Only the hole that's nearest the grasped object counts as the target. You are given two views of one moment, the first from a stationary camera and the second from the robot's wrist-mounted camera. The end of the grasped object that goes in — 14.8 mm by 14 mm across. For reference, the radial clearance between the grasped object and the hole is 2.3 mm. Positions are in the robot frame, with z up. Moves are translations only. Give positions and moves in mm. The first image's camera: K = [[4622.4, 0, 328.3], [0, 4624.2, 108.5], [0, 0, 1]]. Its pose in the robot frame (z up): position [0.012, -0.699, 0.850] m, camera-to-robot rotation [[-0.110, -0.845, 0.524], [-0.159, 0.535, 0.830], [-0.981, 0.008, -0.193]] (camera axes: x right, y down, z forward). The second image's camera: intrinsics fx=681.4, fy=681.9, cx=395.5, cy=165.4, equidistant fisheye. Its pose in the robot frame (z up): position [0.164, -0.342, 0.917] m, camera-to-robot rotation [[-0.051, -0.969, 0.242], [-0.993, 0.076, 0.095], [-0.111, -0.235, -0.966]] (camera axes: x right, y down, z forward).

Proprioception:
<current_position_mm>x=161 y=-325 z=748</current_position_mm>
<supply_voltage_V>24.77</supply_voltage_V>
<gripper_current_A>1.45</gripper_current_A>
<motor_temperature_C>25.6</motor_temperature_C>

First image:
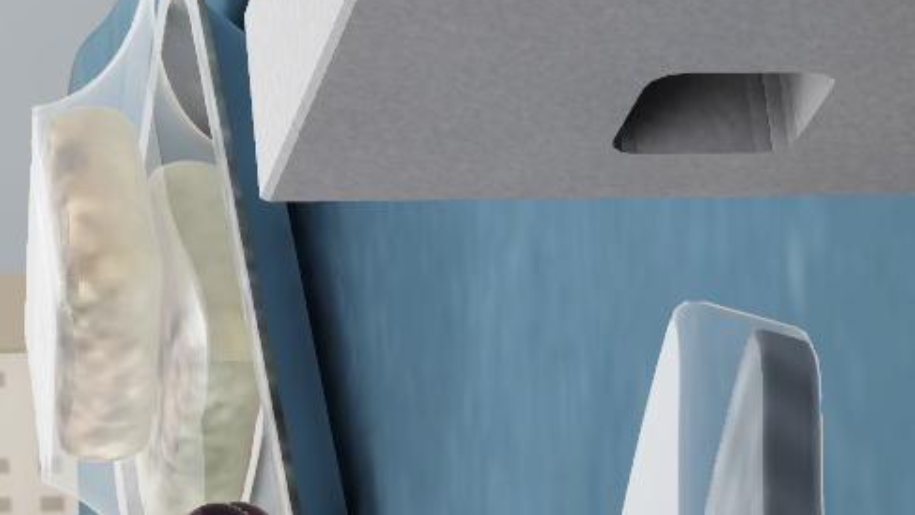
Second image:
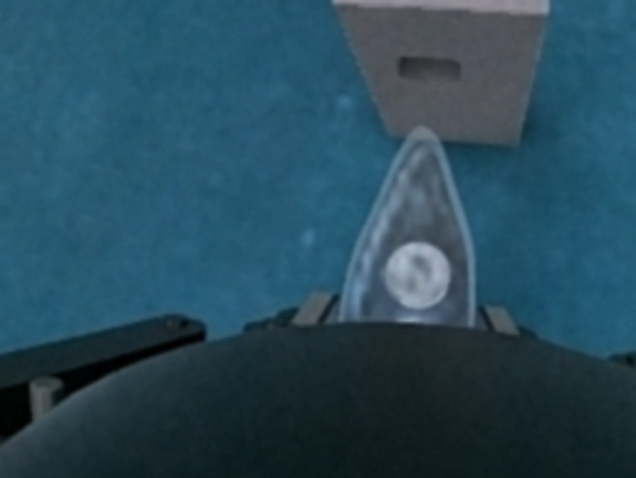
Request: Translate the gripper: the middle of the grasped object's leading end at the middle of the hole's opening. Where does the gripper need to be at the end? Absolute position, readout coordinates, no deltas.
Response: x=181 y=-328 z=748
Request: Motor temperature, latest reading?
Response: 25.6 C
